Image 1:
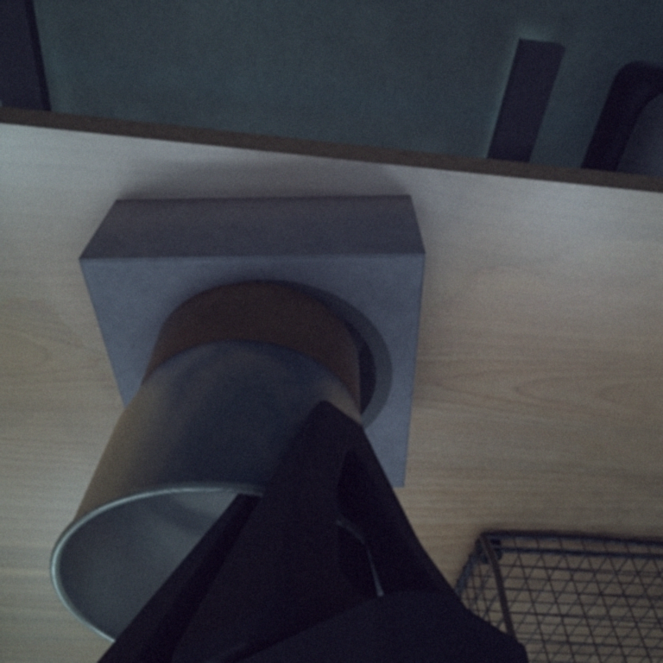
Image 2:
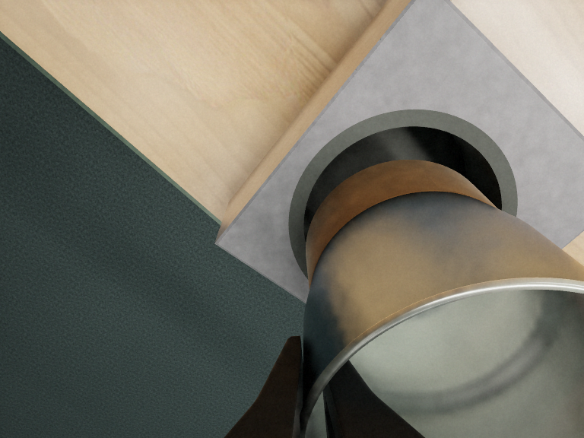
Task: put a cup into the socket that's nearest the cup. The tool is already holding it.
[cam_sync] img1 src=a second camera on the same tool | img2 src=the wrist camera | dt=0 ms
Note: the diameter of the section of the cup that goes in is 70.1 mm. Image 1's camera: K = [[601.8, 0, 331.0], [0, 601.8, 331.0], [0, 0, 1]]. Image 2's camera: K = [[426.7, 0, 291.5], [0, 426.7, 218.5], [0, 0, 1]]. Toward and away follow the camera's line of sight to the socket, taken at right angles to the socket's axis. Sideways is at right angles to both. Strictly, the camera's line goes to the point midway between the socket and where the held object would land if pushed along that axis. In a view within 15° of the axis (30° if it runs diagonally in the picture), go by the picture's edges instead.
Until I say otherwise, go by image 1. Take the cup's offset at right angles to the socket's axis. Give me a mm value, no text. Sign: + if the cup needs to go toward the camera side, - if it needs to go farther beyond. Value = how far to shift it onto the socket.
-6.7

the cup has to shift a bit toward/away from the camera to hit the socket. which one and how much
away, 6.7 mm

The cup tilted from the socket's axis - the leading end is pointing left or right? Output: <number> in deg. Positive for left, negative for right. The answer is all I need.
0

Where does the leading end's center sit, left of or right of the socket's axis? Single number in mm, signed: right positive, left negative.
-6.1

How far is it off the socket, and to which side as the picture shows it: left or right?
6.1 mm to the left
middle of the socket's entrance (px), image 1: (273, 379)
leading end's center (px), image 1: (257, 366)
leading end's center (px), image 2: (397, 247)
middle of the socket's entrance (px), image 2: (401, 224)
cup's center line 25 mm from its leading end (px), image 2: (415, 285)
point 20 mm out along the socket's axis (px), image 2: (416, 250)
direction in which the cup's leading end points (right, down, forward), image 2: [-0.01, -0.43, 0.90]
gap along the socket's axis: 1.4 mm
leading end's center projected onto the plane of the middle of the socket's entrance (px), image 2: (396, 245)
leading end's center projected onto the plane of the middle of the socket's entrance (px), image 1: (258, 363)

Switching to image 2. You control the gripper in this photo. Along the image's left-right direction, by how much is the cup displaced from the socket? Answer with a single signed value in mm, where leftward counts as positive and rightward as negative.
+5.2 mm

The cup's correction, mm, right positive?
5.2 mm
